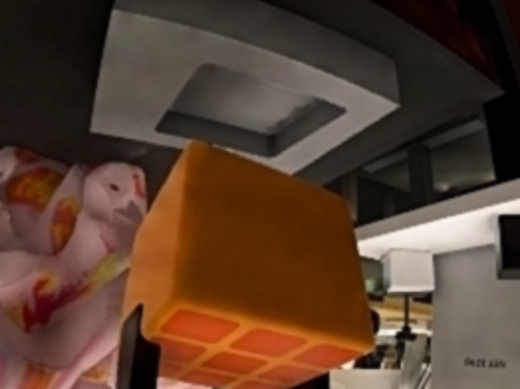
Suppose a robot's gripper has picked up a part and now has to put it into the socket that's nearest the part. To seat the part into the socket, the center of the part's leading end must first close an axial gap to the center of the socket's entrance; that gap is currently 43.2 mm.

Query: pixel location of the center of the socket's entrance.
(244, 118)

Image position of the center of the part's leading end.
(235, 213)

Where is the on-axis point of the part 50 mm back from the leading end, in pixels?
(225, 344)

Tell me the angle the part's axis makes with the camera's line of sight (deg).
49°

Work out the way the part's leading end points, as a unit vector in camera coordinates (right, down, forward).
[0.06, -0.86, 0.50]

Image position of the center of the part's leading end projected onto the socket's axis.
(236, 218)

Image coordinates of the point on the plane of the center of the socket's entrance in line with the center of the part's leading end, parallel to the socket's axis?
(243, 110)

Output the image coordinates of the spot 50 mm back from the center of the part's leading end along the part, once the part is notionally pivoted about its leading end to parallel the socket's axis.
(224, 356)

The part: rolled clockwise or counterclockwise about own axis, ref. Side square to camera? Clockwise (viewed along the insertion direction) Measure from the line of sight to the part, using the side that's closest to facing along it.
clockwise

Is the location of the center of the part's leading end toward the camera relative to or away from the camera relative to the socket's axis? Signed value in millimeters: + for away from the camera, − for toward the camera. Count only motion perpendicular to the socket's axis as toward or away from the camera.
-5.7

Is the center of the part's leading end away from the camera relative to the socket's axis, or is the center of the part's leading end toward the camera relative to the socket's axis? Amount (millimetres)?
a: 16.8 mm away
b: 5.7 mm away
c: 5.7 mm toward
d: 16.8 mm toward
c

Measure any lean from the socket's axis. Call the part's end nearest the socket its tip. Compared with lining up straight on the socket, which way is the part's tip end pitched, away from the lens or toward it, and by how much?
Away from the lens, 23°

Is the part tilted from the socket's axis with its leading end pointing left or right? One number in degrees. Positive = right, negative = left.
0

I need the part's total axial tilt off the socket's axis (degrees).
23°
